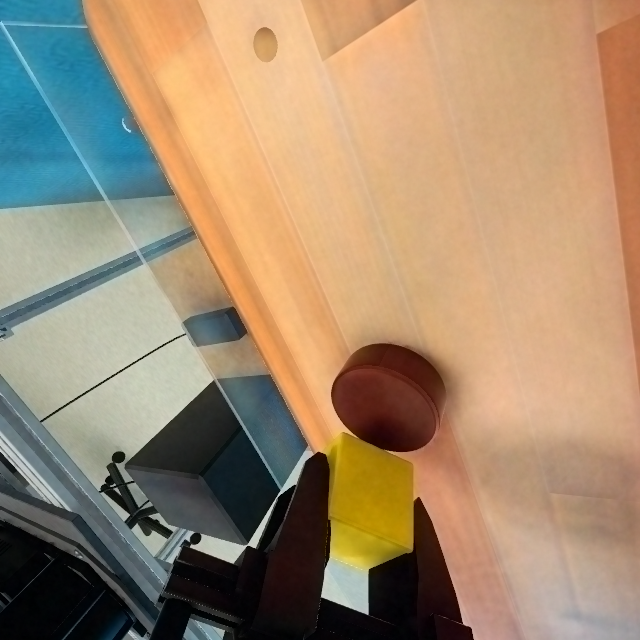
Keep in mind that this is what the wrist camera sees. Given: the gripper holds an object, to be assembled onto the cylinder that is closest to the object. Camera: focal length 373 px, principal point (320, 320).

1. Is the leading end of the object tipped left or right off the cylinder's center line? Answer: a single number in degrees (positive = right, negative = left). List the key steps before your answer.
Leading end at (359, 462)
20 mm back along its center line: (352, 517)
If it were straight, that would be at (338, 509)
The difference has a component of 16.5 px right
At about 3.1 px/mm, that's 16.5 / 3.1 = 5.3 mm
Its back end leans asin(5.3 / 20) = 15° that way, so its leading end points left
So: -15
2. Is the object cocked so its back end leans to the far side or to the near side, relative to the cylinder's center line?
Far side
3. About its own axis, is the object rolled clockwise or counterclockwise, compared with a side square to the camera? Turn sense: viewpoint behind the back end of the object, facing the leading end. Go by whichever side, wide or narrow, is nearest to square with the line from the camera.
Clockwise
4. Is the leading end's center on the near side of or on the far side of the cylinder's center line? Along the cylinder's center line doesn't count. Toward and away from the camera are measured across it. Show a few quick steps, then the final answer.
Leading end at (359, 462), cylinder at (380, 413)
Gap along the axis ≈ 11.8 mm
Pushed straight on, it lands at (369, 439)
Its miss has a component of 28.9 px to the far side
Scale that way ≈ 1.7 px/mm
Offset = 28.9 / 1.7 = 17.0 mm
So: Far side
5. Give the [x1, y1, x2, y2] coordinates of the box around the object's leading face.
[308, 429, 415, 491]
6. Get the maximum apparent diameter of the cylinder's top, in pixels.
115 px
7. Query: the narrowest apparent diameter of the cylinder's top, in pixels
76 px
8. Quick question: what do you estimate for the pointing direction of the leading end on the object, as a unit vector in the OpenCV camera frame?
[0.19, -0.63, 0.76]
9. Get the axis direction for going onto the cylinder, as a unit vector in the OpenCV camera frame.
[0.43, -0.49, 0.75]
